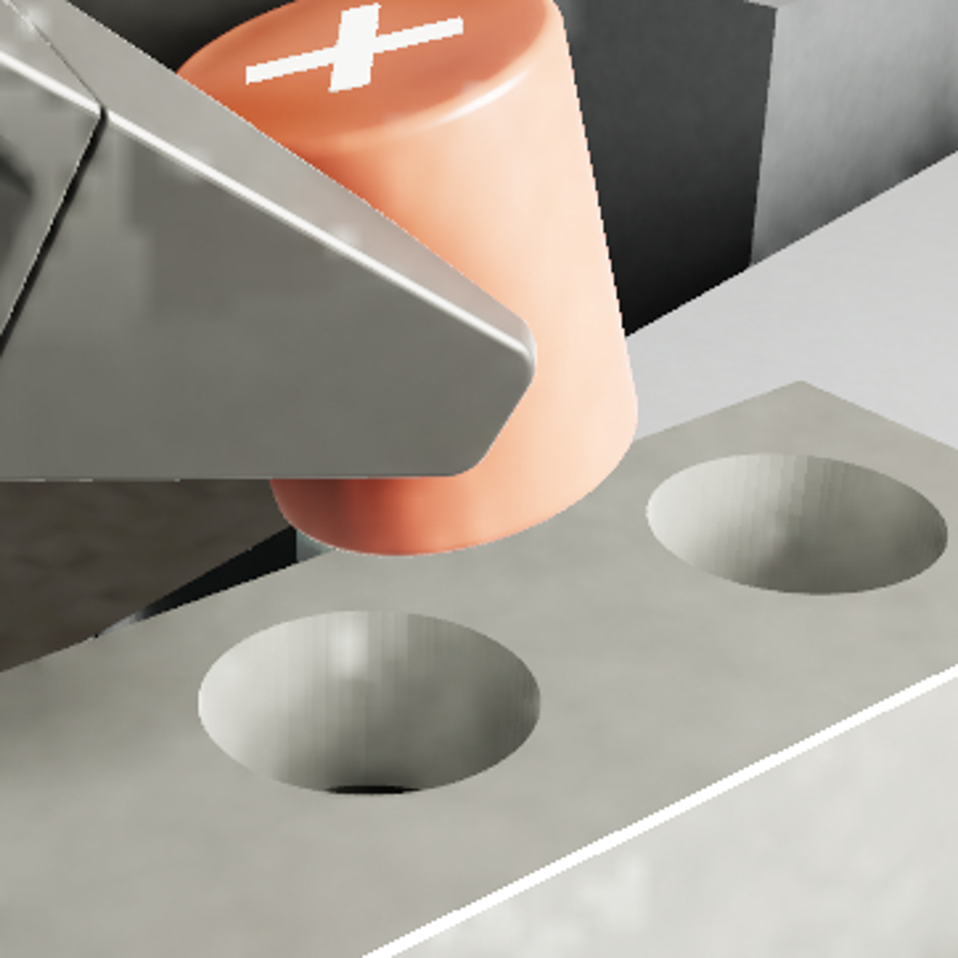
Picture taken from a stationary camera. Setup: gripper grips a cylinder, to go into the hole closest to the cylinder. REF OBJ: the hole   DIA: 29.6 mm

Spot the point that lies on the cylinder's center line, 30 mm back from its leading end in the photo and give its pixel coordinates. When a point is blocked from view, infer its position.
(367,84)
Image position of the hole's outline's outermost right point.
(543,700)
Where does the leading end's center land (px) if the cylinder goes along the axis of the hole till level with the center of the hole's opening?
(447,742)
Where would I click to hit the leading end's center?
(456,454)
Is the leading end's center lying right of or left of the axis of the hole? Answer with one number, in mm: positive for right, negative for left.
+7
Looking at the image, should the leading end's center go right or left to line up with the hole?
left
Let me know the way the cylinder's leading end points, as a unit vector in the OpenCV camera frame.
[0.22, 0.76, 0.61]
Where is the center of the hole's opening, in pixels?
(369,697)
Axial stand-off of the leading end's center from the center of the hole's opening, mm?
27 mm
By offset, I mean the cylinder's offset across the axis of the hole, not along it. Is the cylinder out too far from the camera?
No
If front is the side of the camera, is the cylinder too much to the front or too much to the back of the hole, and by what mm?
Too much to the front, 7 mm.
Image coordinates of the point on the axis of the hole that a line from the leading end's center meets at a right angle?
(371,414)
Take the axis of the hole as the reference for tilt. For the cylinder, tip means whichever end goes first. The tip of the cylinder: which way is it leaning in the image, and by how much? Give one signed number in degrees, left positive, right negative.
-13°
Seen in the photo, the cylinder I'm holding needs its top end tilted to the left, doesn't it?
No
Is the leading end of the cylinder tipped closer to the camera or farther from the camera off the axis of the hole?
farther
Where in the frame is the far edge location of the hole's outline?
(373,610)
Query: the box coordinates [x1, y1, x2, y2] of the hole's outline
[198, 610, 540, 795]
